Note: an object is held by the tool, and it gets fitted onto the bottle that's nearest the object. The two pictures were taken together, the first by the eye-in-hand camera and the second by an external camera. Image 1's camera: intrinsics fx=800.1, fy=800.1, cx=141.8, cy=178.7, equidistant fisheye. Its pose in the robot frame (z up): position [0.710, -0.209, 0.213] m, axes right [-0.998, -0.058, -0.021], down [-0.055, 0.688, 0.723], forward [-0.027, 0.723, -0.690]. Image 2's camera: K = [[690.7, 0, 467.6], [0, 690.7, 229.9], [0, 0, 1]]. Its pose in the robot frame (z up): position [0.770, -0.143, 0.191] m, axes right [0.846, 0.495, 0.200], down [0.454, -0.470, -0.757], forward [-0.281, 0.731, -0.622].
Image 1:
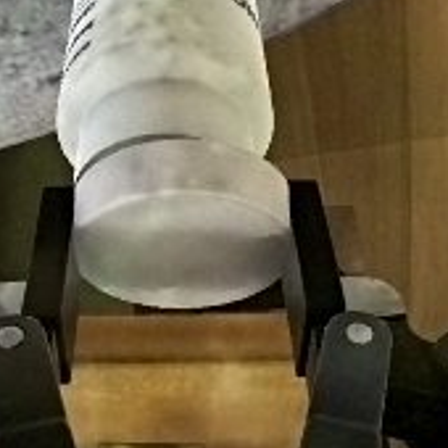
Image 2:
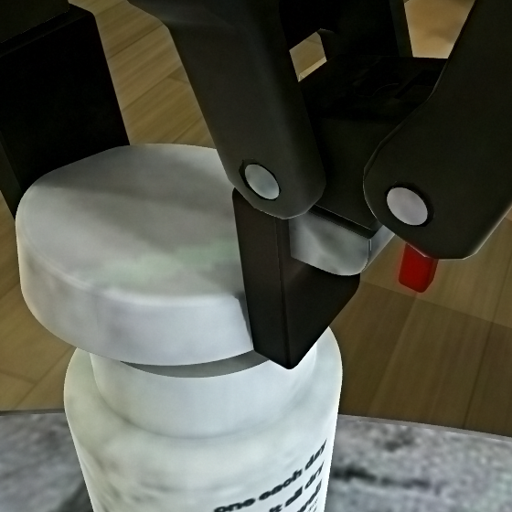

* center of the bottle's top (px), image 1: (165,201)
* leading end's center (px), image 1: (181,206)
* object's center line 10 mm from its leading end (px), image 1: (182,246)
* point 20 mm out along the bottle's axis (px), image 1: (165,274)
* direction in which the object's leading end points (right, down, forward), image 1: [0.02, -0.81, 0.59]
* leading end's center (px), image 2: (179,270)
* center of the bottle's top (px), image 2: (206,287)
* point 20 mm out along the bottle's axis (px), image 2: (202,200)
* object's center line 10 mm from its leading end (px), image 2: (181,224)
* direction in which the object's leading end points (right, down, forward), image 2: [-0.26, 0.82, 0.52]
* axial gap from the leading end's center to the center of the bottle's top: 4.0 mm
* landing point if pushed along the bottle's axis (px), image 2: (180,286)
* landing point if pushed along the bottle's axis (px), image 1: (181,193)
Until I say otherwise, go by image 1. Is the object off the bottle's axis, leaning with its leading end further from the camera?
no
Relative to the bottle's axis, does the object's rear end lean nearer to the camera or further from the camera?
further
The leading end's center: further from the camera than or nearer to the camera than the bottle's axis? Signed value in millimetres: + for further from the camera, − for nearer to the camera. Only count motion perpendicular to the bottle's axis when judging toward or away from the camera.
-2.5
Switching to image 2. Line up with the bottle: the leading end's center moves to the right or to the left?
right
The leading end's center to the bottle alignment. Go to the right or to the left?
right
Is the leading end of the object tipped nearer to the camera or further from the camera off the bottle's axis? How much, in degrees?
nearer, 5°
